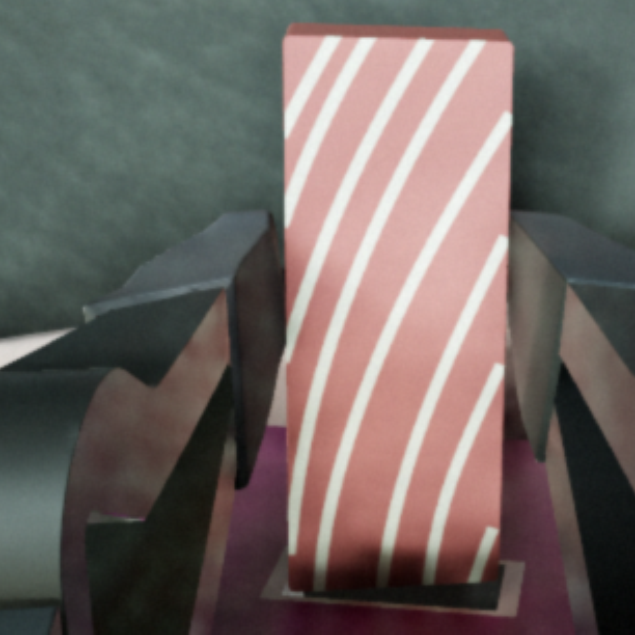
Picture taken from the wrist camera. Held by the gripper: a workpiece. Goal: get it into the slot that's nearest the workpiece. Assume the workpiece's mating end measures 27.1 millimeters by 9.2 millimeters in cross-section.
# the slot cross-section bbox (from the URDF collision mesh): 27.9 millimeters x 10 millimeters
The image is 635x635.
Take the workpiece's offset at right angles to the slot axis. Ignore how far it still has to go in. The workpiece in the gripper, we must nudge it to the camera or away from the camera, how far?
To the camera, 2.5 mm.
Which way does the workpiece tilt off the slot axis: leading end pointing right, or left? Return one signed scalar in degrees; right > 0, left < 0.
-1
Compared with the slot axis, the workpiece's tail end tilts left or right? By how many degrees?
right, 1 degree
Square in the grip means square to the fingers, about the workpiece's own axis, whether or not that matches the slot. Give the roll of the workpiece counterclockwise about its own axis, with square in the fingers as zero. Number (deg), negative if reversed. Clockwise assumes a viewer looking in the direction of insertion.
1
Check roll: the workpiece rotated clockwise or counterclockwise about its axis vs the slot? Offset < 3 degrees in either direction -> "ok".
counterclockwise
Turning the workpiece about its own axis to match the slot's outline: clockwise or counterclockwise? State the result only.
clockwise
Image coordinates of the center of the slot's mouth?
(395, 579)
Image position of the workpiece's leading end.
(393, 567)
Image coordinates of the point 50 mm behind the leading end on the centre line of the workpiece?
(397, 206)
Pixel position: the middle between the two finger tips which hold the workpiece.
(397, 260)
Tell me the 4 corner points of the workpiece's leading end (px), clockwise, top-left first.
(292, 551), (491, 543), (498, 584), (288, 594)
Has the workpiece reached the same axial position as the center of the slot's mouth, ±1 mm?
yes
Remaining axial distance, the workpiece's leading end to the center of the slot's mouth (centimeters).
0.01 cm
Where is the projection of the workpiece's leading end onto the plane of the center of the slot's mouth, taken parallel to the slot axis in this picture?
(393, 568)
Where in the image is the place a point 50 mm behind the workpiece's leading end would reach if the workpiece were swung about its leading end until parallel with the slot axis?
(389, 205)
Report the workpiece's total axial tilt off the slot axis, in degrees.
1 degree
